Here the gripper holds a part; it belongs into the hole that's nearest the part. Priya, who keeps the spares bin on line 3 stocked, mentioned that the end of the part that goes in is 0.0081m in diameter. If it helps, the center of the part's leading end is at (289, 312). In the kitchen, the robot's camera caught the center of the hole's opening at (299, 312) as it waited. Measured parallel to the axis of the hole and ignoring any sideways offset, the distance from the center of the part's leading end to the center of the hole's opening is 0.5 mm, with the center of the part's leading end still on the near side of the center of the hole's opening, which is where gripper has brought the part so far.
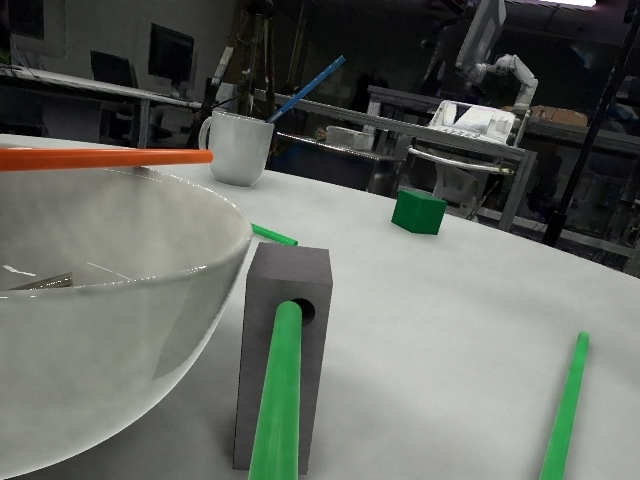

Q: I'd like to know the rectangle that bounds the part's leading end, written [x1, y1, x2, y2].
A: [276, 300, 301, 324]

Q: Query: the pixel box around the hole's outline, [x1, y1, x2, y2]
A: [283, 298, 315, 327]

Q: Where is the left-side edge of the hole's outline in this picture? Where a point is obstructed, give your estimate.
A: (283, 311)

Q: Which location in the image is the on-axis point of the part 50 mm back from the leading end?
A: (279, 414)

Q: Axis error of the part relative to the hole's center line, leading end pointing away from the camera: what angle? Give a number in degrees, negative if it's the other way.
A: 3

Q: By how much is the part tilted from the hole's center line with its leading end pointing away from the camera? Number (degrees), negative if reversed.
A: 3

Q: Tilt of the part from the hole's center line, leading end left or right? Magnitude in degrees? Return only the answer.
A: 0 degrees

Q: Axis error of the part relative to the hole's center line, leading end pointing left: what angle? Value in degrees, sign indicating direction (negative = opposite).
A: 0
